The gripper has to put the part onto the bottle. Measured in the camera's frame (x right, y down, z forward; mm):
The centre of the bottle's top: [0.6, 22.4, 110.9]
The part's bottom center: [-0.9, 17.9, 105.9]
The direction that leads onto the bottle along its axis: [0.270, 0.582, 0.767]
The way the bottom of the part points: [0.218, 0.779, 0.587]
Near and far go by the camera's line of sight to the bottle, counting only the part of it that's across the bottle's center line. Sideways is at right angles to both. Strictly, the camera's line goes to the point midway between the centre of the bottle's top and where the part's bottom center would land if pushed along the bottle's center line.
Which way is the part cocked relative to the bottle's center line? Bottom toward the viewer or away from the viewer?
toward
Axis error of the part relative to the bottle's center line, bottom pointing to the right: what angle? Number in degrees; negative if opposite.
-9
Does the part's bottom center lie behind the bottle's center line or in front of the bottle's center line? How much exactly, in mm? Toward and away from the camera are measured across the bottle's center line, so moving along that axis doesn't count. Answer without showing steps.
0 mm
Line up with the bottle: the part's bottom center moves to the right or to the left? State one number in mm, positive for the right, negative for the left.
-1
